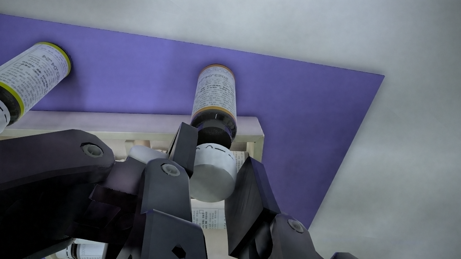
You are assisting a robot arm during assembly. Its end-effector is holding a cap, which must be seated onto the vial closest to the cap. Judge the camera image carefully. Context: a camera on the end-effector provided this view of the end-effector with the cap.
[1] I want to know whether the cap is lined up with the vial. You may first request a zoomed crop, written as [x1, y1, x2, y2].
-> [160, 80, 280, 200]
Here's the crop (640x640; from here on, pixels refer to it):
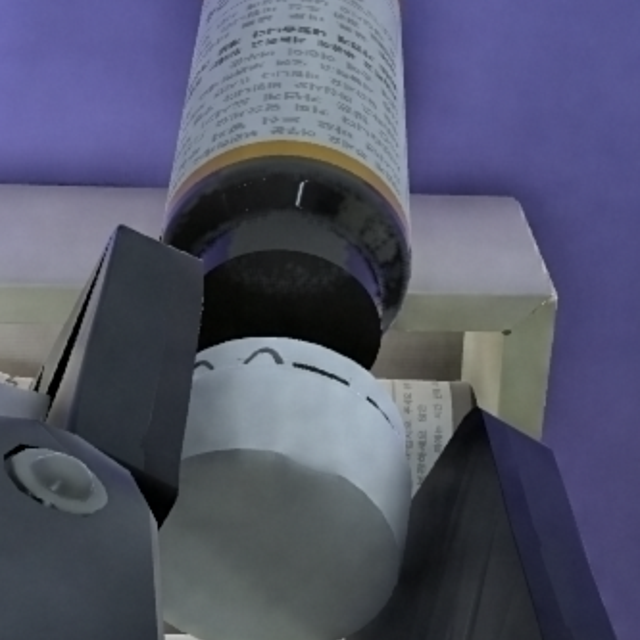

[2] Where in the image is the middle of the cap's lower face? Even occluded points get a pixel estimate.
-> (278, 438)

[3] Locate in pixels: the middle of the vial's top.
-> (280, 333)

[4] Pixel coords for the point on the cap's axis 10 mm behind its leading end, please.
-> (262, 524)

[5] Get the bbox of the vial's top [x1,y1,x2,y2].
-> [179, 249, 381, 412]

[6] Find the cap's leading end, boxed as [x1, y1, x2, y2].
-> [150, 335, 406, 532]

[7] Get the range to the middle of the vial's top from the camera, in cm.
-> 14.5 cm

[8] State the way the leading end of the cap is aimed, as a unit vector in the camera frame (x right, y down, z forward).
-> [0.06, -0.57, 0.82]

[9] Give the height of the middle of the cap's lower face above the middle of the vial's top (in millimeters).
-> 17.1

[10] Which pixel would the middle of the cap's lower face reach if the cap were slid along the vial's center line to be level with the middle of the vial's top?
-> (285, 313)

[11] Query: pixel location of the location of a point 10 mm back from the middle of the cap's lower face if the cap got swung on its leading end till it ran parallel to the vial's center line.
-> (272, 524)

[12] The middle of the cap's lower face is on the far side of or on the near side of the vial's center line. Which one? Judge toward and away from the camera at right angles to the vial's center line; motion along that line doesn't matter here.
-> near side

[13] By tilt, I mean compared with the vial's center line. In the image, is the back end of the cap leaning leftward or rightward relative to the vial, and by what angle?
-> Leftward, 4°

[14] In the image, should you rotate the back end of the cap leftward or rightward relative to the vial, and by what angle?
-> Rightward, 4°

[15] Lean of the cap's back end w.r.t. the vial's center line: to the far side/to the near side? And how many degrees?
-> 1° to the far side
